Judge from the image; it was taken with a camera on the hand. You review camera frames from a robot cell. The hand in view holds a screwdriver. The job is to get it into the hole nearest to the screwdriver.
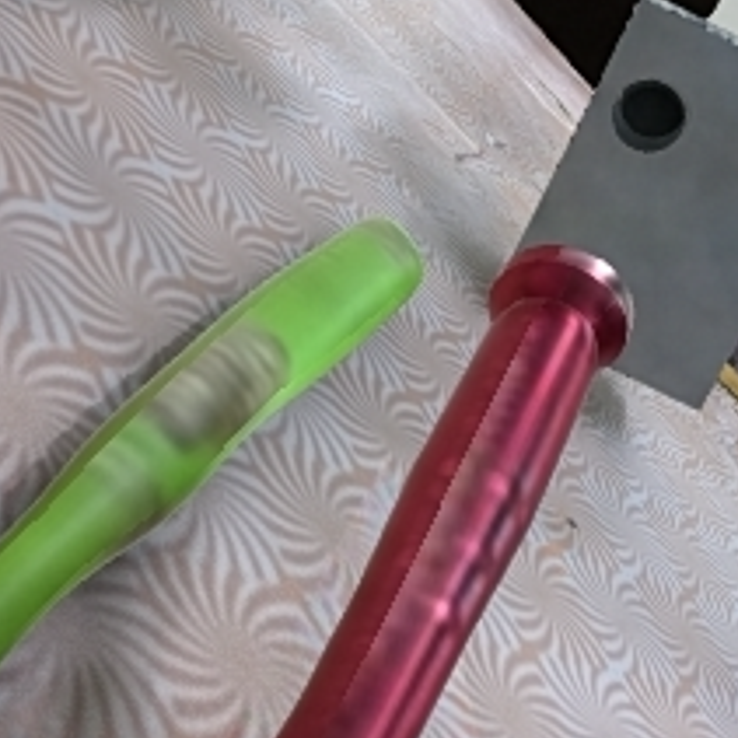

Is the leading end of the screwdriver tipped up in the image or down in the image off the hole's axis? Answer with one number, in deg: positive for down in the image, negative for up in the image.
-23
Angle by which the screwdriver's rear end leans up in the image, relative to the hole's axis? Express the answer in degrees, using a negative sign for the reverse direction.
-23
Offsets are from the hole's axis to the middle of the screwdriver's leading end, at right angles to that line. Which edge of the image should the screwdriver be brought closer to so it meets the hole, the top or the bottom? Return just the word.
top
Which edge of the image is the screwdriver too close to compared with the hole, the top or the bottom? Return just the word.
bottom
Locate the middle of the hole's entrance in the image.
(648, 116)
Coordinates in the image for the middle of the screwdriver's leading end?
(567, 297)
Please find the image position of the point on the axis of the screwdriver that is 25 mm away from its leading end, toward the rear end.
(479, 478)
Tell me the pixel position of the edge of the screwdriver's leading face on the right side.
(637, 307)
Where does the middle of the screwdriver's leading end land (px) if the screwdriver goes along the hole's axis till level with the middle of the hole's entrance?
(643, 129)
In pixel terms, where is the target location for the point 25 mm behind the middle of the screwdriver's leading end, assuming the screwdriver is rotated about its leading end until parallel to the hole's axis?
(531, 373)
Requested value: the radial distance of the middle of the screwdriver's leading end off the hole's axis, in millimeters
3
